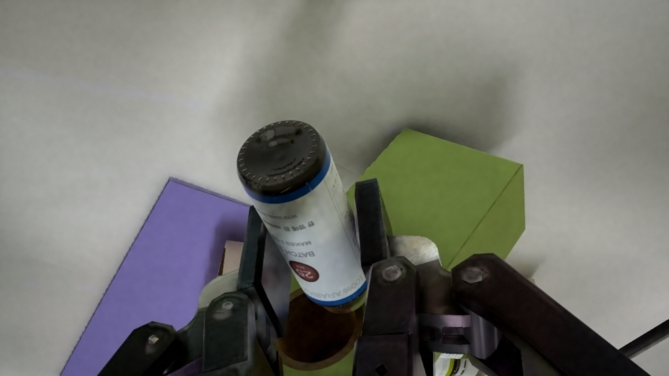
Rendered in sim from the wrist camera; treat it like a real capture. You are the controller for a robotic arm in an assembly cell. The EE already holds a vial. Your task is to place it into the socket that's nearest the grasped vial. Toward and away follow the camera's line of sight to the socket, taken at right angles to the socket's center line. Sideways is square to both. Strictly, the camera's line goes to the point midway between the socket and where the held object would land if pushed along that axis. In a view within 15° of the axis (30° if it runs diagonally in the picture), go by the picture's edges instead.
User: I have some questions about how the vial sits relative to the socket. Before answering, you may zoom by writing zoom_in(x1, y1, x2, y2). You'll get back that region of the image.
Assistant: zoom_in(140, 36, 480, 376)
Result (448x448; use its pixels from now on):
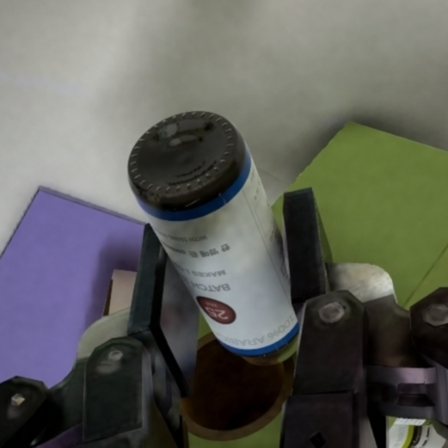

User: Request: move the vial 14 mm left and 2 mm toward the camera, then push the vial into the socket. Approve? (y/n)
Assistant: No. Tilt the vial's rear end 2° right and 4° away from the camera, pivoting on its leading end. Then make that move, and push it straight in.

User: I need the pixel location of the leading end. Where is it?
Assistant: (268, 333)

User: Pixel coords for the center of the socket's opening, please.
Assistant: (230, 379)

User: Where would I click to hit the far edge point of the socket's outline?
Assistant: (213, 339)

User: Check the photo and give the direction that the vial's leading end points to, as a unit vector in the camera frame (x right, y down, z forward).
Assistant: [0.25, 0.63, 0.74]

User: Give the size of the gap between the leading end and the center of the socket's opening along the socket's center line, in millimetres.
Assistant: 9 mm

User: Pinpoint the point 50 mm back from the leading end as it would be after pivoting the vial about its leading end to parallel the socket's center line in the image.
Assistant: (214, 201)

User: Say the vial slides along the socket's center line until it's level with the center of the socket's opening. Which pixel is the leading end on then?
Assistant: (276, 351)
